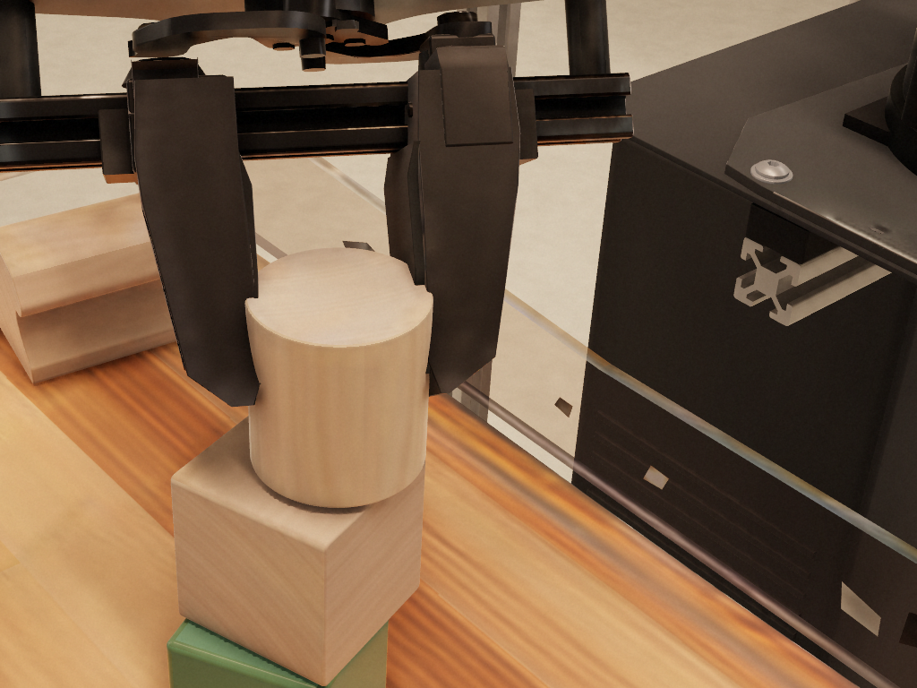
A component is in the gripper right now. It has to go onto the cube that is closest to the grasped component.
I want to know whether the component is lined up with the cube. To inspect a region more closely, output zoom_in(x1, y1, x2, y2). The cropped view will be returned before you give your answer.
zoom_in(70, 90, 640, 660)
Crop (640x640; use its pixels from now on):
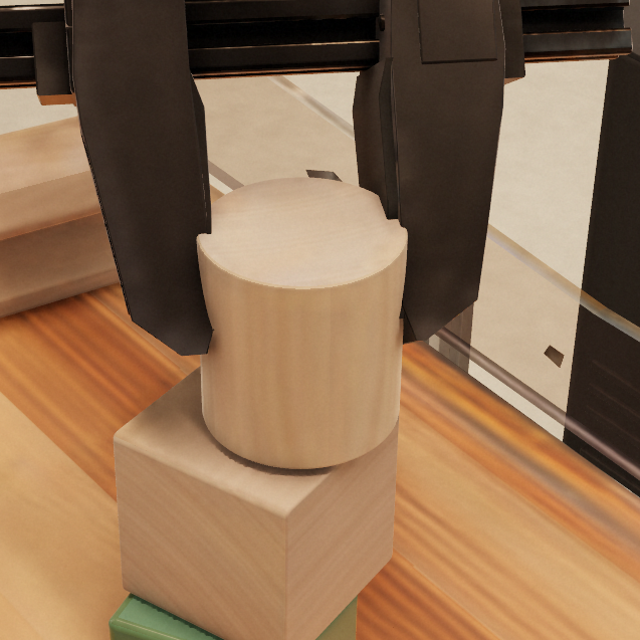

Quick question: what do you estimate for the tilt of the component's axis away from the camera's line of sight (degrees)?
52°

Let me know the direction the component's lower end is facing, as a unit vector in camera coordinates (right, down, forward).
[-0.05, 0.83, 0.55]

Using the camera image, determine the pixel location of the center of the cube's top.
(258, 418)

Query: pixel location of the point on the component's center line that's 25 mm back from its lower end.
(302, 260)

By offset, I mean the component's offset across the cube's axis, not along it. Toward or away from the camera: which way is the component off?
Away from the camera

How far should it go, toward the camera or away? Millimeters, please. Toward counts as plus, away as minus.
+1.0 mm

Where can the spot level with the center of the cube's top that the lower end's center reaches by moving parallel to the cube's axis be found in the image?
(301, 414)
